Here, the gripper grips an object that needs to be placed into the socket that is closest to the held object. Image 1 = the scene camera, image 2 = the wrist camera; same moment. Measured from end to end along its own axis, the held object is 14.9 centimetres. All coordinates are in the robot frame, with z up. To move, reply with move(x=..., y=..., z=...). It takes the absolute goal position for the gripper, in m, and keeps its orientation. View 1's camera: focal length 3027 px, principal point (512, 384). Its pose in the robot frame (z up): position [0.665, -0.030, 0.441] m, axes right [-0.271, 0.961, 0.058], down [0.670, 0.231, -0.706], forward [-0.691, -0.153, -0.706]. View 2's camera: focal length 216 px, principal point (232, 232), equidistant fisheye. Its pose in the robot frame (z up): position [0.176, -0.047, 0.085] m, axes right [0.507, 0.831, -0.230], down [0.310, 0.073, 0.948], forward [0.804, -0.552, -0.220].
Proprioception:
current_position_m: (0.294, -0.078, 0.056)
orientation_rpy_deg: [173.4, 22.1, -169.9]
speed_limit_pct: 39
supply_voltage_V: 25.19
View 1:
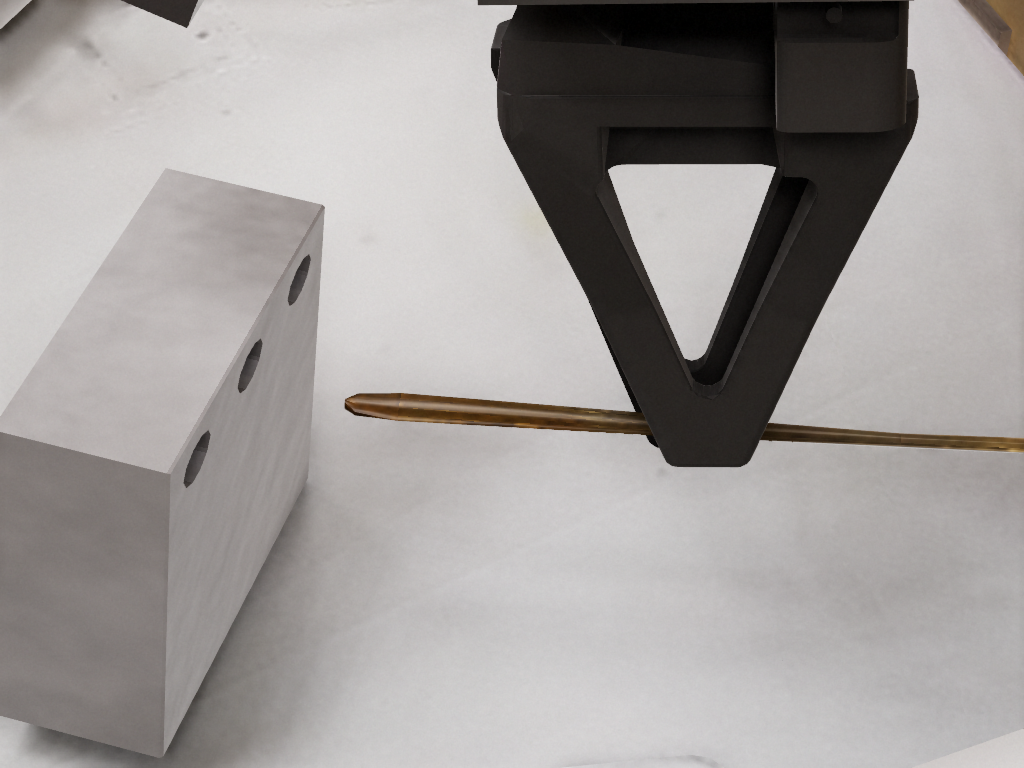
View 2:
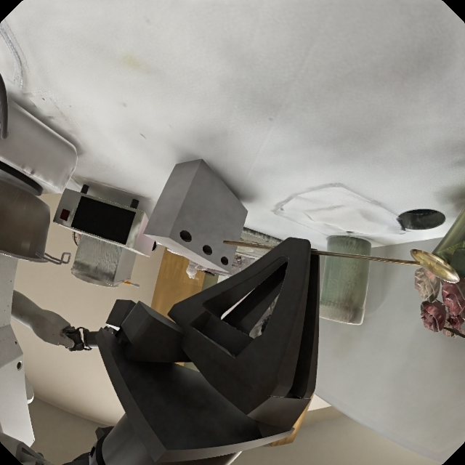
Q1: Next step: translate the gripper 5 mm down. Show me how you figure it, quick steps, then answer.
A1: Now at (0.294, -0.078, 0.056)
Move by (0.000, 0.000, -0.005)
x: 0.294 + 0.000 = 0.294
y: -0.078 + 0.000 = -0.078
z: 0.056 - 0.005 = 0.051
So: move(x=0.294, y=-0.078, z=0.051)
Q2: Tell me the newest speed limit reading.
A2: 39%
